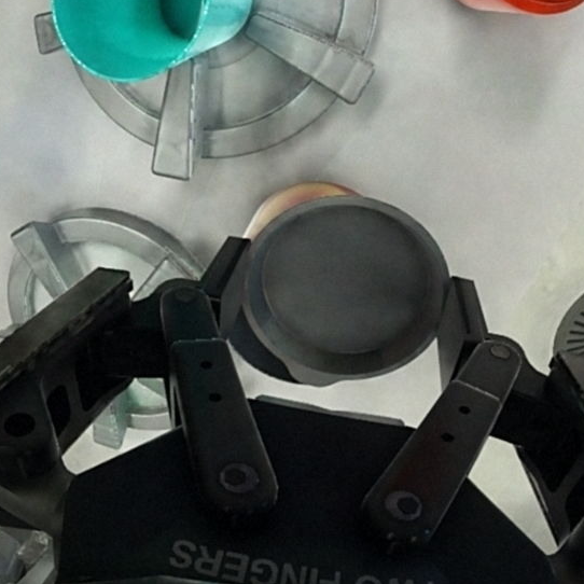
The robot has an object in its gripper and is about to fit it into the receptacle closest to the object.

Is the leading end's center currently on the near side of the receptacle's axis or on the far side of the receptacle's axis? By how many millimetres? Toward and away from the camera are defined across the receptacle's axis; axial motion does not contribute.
19.5 mm to the near side
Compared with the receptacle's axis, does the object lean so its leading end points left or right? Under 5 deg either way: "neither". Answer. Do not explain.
neither
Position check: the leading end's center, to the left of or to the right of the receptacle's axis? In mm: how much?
12.3 mm right
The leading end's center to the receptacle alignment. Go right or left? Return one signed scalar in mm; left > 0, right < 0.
12.3
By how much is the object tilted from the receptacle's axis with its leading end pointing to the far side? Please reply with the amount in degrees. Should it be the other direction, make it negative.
0
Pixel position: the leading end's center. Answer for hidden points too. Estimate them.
(345, 283)
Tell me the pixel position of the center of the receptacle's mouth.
(302, 316)
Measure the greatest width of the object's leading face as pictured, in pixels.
174
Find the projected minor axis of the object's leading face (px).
153
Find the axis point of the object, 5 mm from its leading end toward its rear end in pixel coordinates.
(345, 290)
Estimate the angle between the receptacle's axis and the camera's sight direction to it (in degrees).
33
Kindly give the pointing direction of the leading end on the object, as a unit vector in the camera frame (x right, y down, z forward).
[0.06, -0.38, 0.92]
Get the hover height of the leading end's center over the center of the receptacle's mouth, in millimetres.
5.7
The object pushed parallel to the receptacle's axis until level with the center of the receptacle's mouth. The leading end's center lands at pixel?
(346, 275)
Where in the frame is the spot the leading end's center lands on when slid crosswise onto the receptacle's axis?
(299, 325)
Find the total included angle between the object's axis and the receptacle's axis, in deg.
1
